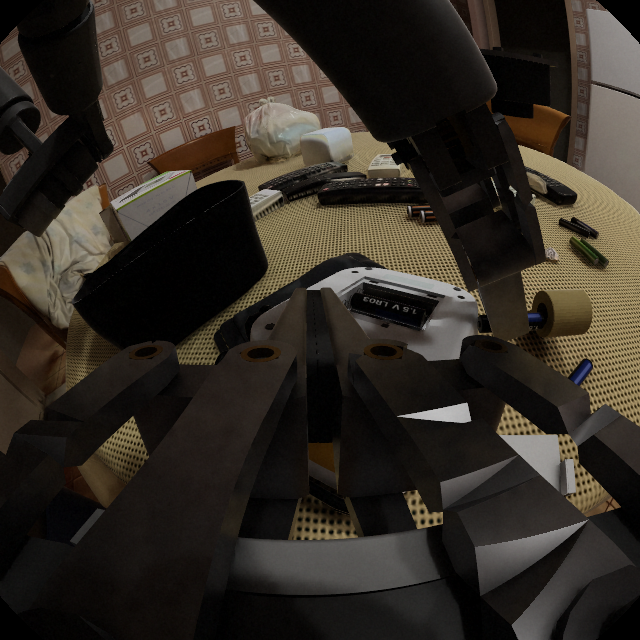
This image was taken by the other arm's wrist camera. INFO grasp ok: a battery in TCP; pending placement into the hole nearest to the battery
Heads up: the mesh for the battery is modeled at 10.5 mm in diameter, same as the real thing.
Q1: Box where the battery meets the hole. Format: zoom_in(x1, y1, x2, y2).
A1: zoom_in(480, 280, 580, 380)
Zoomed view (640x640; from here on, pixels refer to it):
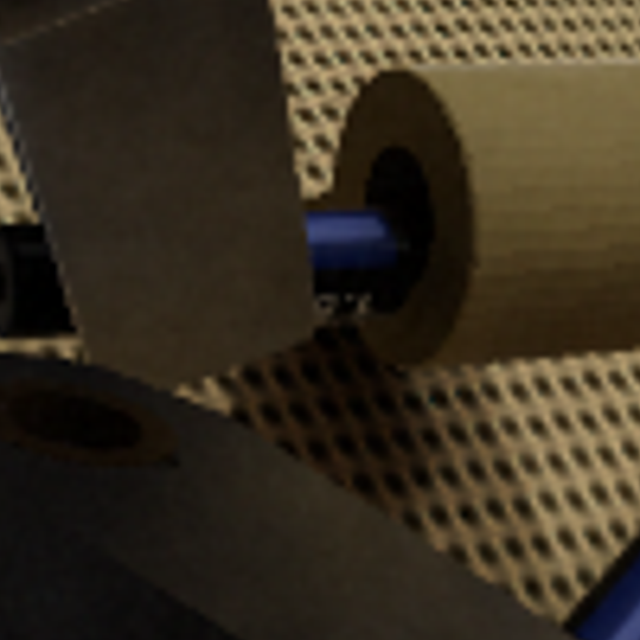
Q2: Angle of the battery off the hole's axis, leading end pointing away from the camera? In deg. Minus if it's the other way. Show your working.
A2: If it were straight, the battery would be seen about 59° from end-on
It's seen about 59° from end-on
Its back end leans 59 - 59 = 0°
So: 0
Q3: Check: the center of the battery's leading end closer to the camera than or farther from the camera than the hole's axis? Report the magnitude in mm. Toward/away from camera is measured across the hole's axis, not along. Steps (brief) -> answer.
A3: Leading end at (389, 263), hole at (397, 218)
Gap along the axis ≈ 2.1 mm
Pushed straight in, it lands at (406, 262)
Its miss has a component of 6.9 px closer to the camera
Scale that way ≈ 4.91 px/mm
Offset = 6.9 / 4.91 = 1.4 mm
So: 1.4 mm closer
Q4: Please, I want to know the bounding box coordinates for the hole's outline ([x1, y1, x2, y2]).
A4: [363, 144, 433, 292]
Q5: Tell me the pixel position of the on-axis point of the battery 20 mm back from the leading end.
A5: (217, 272)
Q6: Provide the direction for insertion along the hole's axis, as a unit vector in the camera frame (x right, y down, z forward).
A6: [0.98, -0.05, -0.22]
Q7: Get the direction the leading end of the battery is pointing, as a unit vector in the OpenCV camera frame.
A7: [0.98, -0.04, -0.21]
